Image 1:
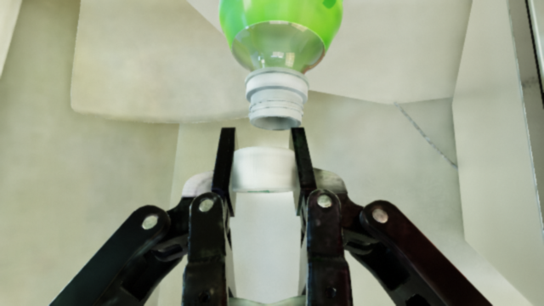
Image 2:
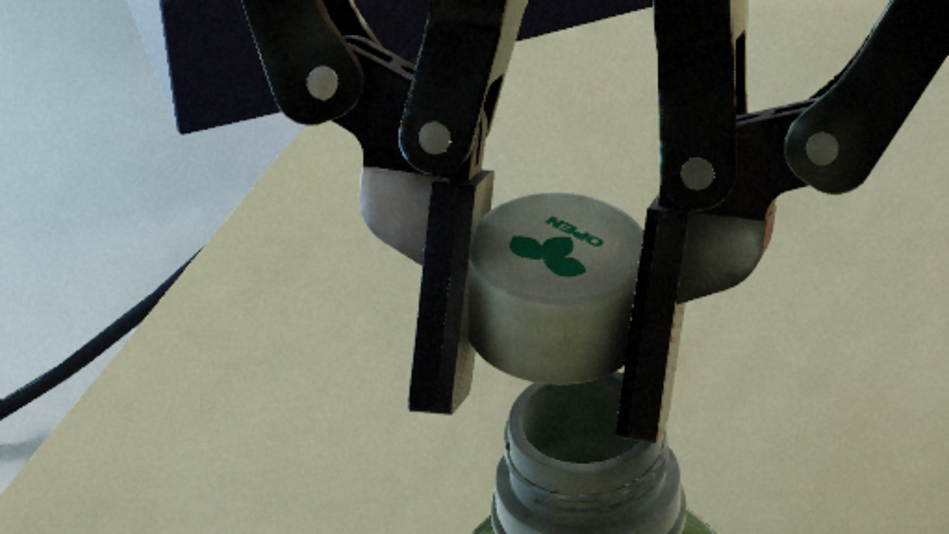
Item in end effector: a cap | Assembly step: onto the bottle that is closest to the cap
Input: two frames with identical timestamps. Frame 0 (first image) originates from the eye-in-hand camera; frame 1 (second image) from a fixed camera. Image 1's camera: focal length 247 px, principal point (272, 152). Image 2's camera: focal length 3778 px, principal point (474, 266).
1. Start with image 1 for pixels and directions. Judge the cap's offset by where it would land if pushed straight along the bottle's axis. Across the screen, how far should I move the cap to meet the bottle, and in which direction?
4.8 mm to the right
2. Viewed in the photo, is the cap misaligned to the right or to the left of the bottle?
Left
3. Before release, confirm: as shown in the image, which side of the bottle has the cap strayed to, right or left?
Left
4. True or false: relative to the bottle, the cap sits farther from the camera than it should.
False
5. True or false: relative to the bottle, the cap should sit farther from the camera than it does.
True
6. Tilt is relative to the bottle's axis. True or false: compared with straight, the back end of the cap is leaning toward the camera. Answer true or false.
true
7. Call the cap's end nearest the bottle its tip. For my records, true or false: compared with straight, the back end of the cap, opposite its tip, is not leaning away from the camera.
True
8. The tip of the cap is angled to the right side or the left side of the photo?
It is angled to the left side.
